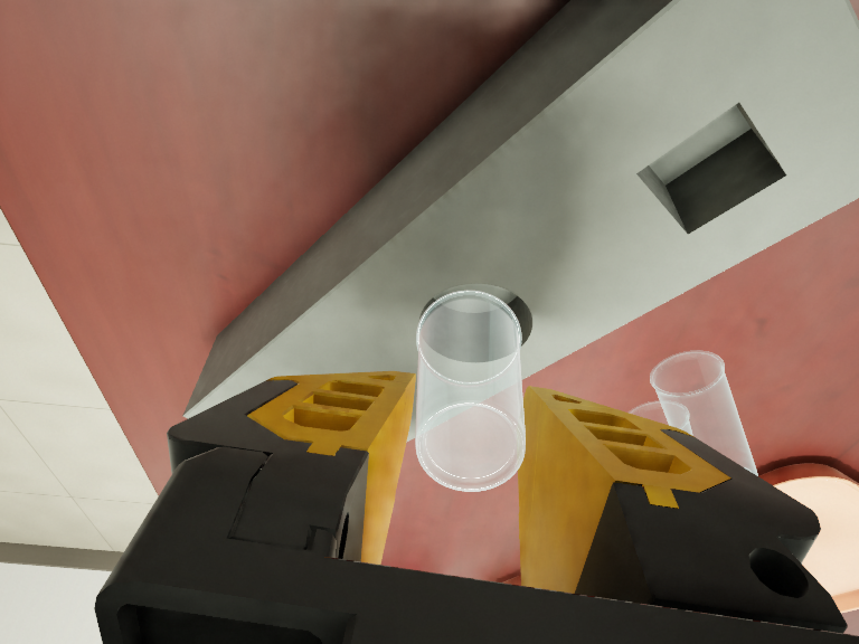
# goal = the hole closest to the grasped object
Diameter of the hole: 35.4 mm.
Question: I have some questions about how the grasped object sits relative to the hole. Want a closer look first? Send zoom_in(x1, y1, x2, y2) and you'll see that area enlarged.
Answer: zoom_in(300, 210, 660, 570)
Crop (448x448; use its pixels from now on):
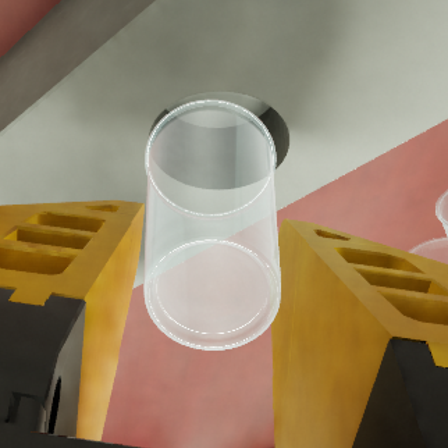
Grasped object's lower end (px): [210, 160]
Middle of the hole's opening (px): [218, 144]
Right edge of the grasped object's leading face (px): [276, 159]
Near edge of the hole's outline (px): [218, 91]
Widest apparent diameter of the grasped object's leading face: 131 px
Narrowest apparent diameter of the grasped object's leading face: 118 px
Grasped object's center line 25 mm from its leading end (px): [210, 210]
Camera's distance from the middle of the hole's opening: 17.5 cm
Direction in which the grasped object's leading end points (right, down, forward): [0.06, -0.39, 0.92]
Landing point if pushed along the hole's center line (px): [209, 140]
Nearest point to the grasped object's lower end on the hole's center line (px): [218, 164]
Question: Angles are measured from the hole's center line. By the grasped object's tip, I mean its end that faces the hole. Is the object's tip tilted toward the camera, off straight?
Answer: No.
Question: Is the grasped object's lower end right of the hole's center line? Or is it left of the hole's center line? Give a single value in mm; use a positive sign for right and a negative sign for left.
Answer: -2
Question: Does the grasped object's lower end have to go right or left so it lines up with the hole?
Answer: Right
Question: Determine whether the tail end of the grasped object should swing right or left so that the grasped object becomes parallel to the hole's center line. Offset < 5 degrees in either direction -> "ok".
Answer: ok
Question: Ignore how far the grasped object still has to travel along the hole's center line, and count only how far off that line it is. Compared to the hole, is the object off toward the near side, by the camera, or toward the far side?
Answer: Toward the near side, 1 mm.
